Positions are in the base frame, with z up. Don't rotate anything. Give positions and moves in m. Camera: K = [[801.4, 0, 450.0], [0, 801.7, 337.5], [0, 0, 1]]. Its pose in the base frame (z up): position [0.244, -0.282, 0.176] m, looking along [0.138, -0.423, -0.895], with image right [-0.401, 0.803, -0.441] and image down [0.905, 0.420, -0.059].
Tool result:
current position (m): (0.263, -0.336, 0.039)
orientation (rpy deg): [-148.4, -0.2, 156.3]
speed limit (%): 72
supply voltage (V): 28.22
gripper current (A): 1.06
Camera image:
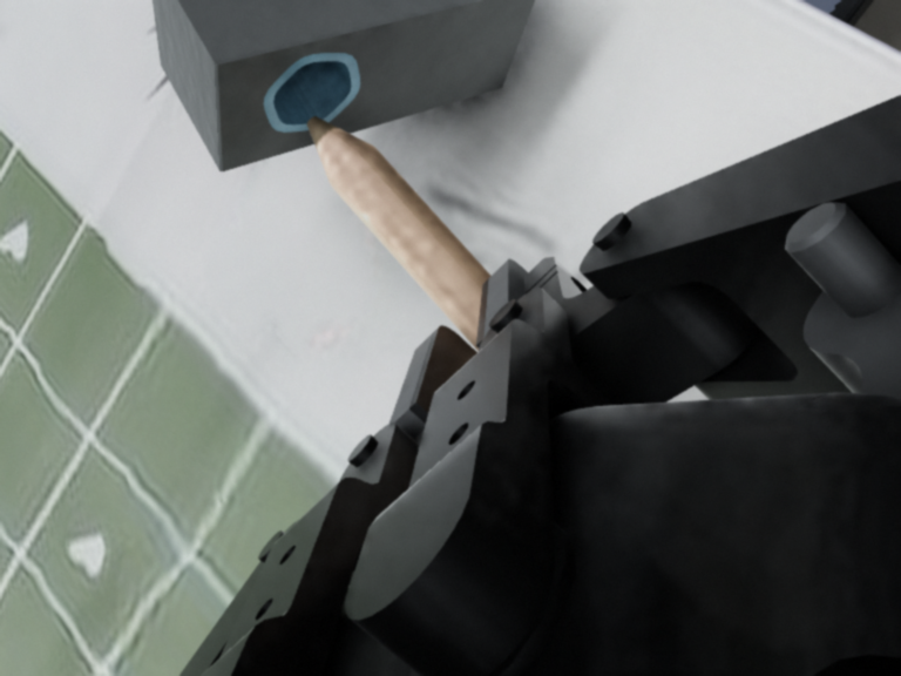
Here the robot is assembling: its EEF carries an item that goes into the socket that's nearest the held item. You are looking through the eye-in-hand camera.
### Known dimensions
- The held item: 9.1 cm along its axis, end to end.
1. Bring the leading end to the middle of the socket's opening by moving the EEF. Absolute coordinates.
(0.258, -0.337, 0.041)
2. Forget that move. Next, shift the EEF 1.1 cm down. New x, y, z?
(0.263, -0.336, 0.028)
